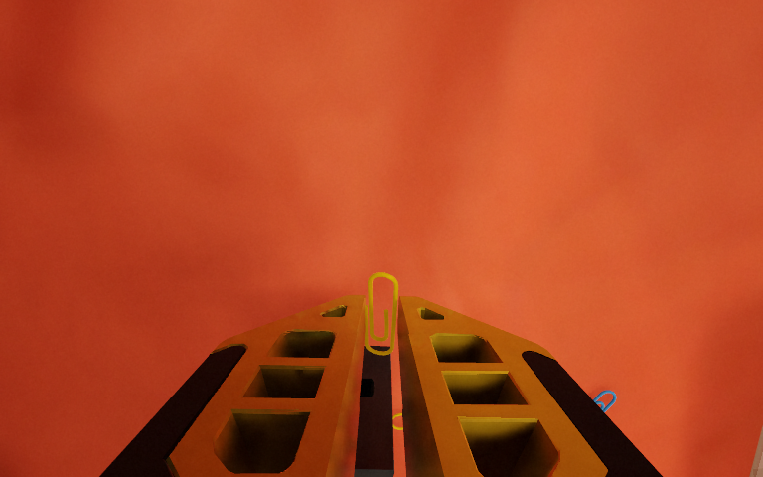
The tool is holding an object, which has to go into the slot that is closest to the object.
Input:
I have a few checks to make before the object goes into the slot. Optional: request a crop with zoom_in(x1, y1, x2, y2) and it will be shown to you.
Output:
zoom_in(300, 290, 450, 440)
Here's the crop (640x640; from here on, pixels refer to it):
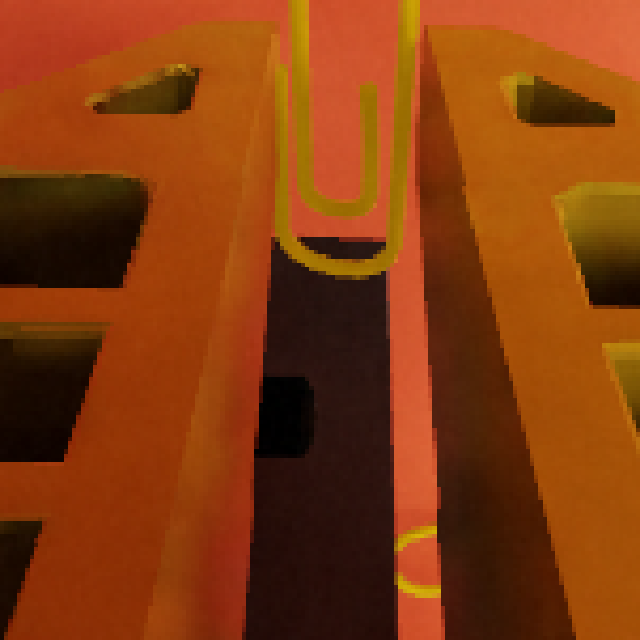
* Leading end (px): (337, 272)
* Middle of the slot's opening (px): (221, 413)
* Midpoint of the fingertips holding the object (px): (341, 83)
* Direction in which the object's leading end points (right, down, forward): [-0.01, 0.76, 0.65]
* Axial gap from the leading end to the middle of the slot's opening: 15.7 mm
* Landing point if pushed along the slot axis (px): (325, 388)
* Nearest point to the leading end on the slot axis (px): (224, 298)
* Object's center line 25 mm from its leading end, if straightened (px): (362, 37)

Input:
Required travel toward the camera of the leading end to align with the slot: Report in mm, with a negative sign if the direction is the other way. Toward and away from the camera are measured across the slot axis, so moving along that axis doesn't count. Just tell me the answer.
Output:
2.6

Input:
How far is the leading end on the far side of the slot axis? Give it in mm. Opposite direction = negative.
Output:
2.6

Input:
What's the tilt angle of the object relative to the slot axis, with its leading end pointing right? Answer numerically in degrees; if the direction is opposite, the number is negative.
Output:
3

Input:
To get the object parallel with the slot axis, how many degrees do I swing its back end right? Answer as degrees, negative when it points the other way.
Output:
3

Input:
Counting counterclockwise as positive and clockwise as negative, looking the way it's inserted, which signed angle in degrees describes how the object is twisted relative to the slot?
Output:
-10°

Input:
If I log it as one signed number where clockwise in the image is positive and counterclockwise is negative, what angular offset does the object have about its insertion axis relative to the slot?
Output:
10°

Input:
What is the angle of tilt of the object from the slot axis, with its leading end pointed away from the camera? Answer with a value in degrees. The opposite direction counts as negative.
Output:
1

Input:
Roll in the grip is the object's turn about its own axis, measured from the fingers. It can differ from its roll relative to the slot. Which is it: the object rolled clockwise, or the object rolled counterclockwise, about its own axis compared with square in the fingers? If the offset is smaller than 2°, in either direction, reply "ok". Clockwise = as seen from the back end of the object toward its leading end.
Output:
Clockwise

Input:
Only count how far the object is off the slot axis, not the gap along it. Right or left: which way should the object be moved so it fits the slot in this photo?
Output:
left

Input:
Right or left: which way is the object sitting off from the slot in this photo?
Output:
right
